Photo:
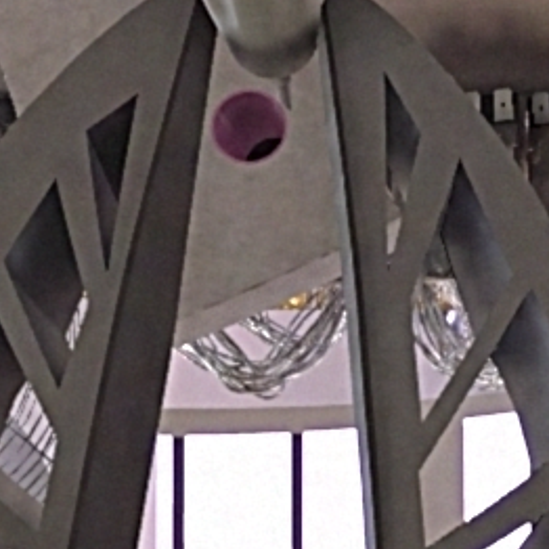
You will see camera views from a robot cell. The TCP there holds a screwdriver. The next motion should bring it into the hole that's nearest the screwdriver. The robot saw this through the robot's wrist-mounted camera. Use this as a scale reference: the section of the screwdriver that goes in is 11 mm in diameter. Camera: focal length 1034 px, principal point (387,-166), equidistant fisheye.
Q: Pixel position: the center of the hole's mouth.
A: (248,126)

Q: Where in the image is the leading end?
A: (286,106)

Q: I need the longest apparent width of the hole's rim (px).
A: 71 px

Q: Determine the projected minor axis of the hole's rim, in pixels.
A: 69 px

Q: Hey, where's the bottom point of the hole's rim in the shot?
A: (247,161)

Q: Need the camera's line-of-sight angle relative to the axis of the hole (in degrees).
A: 14°

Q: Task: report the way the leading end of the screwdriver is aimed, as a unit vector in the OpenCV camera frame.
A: [-0.05, 0.48, 0.88]

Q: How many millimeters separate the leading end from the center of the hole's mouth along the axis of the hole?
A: Can't tell exactly when looking along the axis: roughly 3 to 21 mm. A look from the side would settle it.

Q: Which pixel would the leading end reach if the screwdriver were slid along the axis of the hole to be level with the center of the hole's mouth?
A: (295,127)

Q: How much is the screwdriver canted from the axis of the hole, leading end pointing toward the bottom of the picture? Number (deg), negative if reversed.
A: +1

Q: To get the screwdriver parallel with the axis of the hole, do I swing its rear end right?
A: no

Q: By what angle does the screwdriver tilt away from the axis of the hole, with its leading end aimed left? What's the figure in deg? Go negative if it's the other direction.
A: +3
